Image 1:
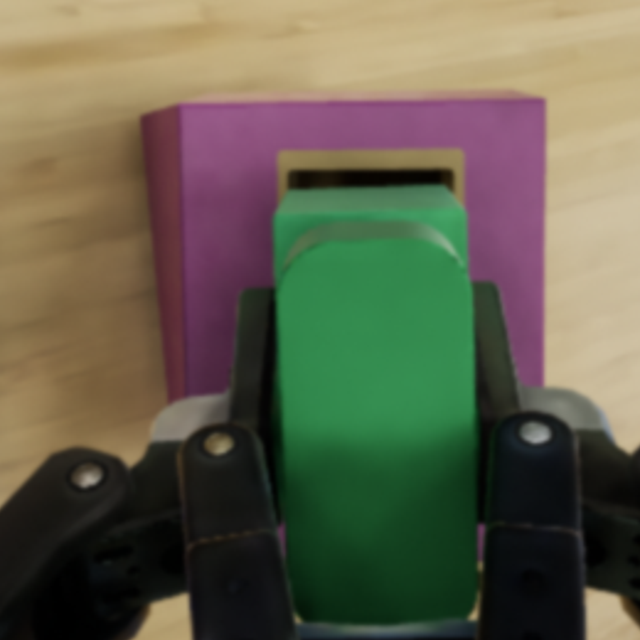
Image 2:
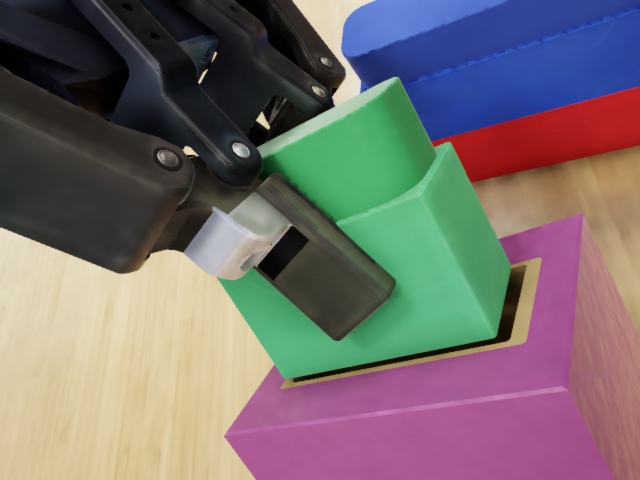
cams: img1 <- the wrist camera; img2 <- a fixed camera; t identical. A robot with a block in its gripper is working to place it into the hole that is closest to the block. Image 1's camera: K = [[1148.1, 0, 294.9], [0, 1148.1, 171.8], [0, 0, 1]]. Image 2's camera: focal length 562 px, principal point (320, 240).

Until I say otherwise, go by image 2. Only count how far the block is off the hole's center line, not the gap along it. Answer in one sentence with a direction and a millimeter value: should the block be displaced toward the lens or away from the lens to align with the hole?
It should be displaced 1.8 mm toward the lens.

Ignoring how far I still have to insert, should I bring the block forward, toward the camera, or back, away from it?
I should bring it forward.

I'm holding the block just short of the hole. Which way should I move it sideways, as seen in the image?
Right.

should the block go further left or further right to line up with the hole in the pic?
further right
